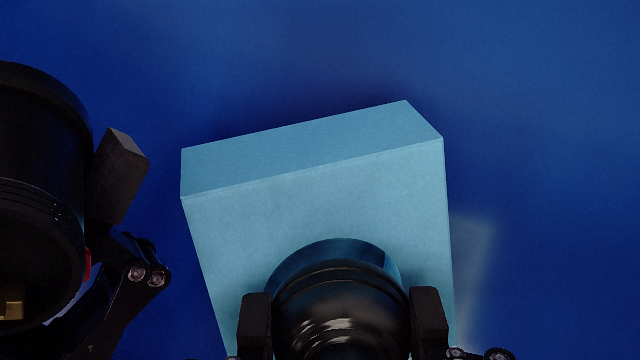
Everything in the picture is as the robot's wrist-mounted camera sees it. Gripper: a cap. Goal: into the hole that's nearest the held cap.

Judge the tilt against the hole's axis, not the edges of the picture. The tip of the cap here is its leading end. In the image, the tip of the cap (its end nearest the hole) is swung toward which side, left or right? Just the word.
right
